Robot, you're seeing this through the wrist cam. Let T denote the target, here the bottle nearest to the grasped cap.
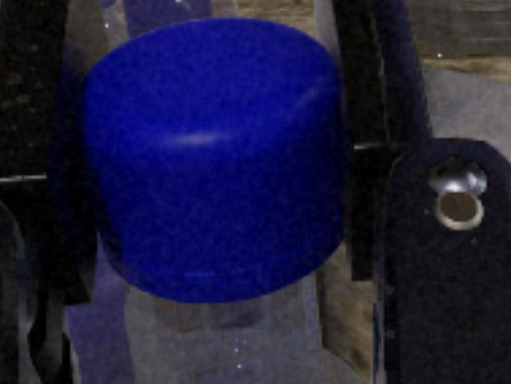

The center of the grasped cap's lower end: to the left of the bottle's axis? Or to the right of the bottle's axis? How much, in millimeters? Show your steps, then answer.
Bottom at (227, 217), bottle at (220, 281)
Gap along the axis ≈ 8.2 mm
Pushed straight on, it lands at (234, 279)
Its miss has a component of 14.4 px to the right
Scale that way ≈ 8.36 px/mm
Offset = 14.4 / 8.36 = 1.7 mm
=> 1.7 mm right
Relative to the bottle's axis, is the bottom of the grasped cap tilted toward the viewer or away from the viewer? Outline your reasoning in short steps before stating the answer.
If it were straight, the grasped cap would be seen about 63° from end-on
It's seen about 53° from end-on
Its top leans 63 - 53 = 10° toward the viewer, so its bottom points away from the viewer
=> away
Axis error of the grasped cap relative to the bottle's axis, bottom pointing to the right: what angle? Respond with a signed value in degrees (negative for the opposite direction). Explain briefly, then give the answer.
Bottom at (227, 217)
20 mm back along its center line: (204, 68)
If it were straight, that would be at (206, 55)
The difference has a component of 3.5 px to the left
At about 9.2 px/mm, that's 3.5 / 9.2 = 0.4 mm
Its top leans asin(0.4 / 20) = 1° that way, so its bottom points to the right
=> +1
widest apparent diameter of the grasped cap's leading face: 250 px
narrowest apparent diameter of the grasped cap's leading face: 153 px
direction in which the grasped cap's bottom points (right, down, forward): [0.09, 0.88, 0.46]
